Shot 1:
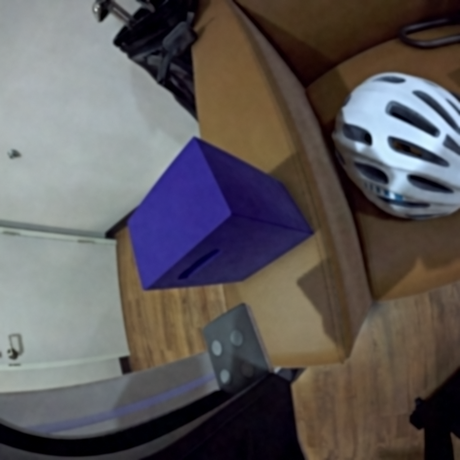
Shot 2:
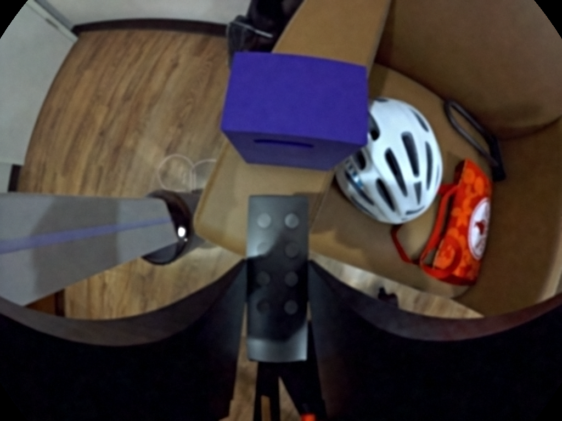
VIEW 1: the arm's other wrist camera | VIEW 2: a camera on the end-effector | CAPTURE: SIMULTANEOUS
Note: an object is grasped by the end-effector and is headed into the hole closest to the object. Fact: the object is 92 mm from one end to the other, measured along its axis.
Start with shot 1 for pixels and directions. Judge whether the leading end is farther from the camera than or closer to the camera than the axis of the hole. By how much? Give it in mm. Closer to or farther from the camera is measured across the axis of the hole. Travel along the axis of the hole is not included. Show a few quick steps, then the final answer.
Shot 1: leading end at (223, 316), hole at (197, 265)
Shot 2: leading end at (278, 196), hole at (283, 143)
Let g be the gap along the axis, d the offset away from shot 1's camera, and s the offset to the right in shot 1
s ≈ 2.8 mm
In shot 1 it looks 28.0 mm out along the axis: 0.94 g + 0.34 d = 28.0
In shot 2 it looks -0.1 mm across the axis (right is positive): -0.68 d + 0.73 s = -0.1
Solving: g = 28.6 mm, d = 3.2 mm
Final answer: farther, 3.2 mm
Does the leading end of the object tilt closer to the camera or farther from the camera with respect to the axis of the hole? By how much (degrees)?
farther, 12 degrees
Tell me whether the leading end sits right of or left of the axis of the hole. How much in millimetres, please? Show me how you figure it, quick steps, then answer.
Leading end at (223, 316), hole at (197, 265)
Gap along the axis ≈ 28.6 mm
Pushed straight in, it lands at (203, 265)
Its miss has a component of 5.3 px right
Scale that way ≈ 1.92 px/mm
Offset = 5.3 / 1.92 = 2.8 mm
Final answer: right, 2.8 mm
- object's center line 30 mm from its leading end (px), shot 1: (242, 374)
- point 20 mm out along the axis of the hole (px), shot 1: (211, 301)
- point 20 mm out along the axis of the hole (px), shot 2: (280, 179)
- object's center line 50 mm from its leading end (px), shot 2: (277, 289)
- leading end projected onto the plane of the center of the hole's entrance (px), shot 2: (283, 145)
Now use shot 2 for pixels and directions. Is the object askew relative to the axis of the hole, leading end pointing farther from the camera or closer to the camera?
farther
